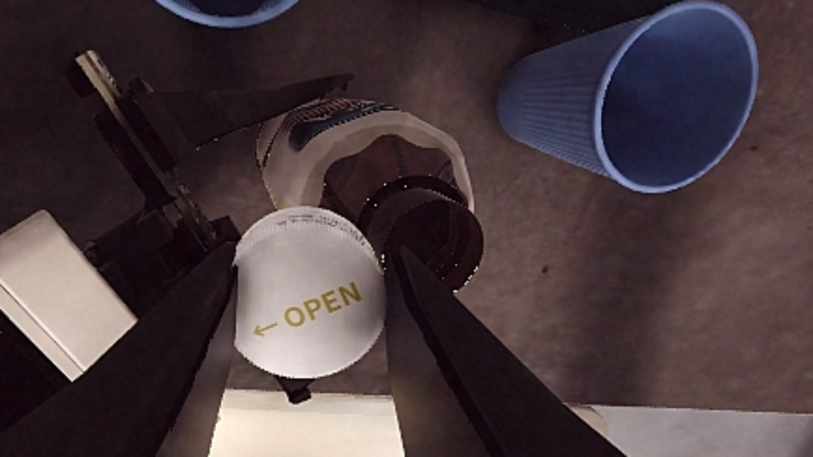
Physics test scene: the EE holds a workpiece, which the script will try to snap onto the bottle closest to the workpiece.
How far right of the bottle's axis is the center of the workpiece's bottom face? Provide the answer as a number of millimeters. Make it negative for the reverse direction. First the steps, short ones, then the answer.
Leading end at (303, 276), bottle at (433, 252)
Gap along the axis ≈ 6.0 mm
Pushed straight on, it lands at (299, 266)
Its miss has a component of 134.2 px left
Scale that way ≈ 4.35 px/mm
Offset = 134.2 / 4.35 = 30.9 mm
Answer: -30.9
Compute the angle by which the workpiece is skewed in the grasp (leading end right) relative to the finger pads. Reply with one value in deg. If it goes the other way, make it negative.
-1
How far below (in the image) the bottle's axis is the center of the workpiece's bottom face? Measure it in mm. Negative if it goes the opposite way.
1.4
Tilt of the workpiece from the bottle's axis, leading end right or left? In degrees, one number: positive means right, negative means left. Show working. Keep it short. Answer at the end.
Leading end at (303, 276)
10 mm back along its center line: (304, 297)
If it were straight, that would be at (311, 296)
The difference has a component of 7.2 px left
At about 5.33 px/mm, that's 7.2 / 5.33 = 1.4 mm
Its back end leans asin(1.4 / 10) = 8° that way, so its leading end points right
Answer: 8
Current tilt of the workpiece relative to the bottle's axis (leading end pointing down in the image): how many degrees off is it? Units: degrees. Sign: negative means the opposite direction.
-1
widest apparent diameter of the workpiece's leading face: 145 px
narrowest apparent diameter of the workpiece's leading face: 133 px
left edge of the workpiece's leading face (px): (230, 277)
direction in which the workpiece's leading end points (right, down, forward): [-0.03, -0.36, 0.93]
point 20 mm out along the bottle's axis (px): (477, 286)
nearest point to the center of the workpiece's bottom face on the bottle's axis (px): (445, 261)
